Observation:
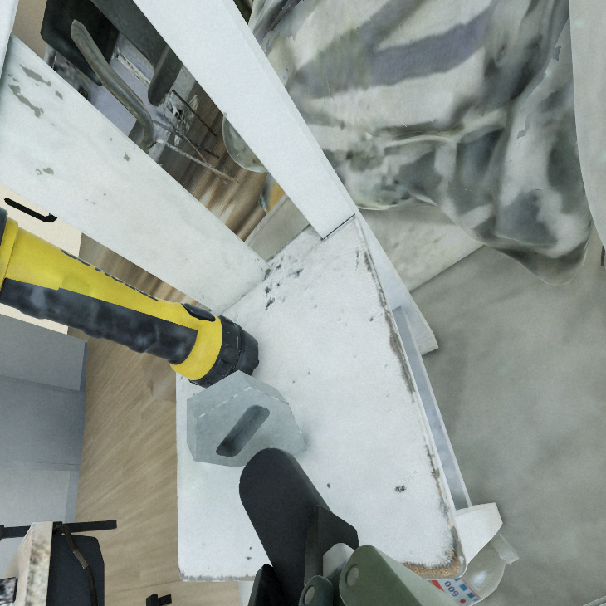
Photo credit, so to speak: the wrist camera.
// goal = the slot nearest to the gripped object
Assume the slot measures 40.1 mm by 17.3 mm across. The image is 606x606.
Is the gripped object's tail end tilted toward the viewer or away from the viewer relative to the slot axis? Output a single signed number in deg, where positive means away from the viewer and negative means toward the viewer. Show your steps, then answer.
Leading end at (255, 459)
50 mm back along its center line: (300, 537)
If it were straight, that would be at (300, 536)
The difference has a component of 1.7 px away from the viewer
At about 0.71 px/mm, that's 1.7 / 0.71 = 2.4 mm
Its tail end leans asin(2.4 / 50) = 3° that way, so its leading end points toward the viewer
So: 3
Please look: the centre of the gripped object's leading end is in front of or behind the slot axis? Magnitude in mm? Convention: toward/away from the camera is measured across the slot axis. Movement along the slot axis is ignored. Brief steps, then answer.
Leading end at (255, 459), slot at (242, 432)
Gap along the axis ≈ 17.9 mm
Pushed straight in, it lands at (243, 438)
Its miss has a component of 5.6 px away from the viewer
Scale that way ≈ 1.07 px/mm
Offset = 5.6 / 1.07 = 5.2 mm
So: Behind, 5.2 mm
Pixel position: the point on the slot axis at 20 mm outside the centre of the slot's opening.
(256, 456)
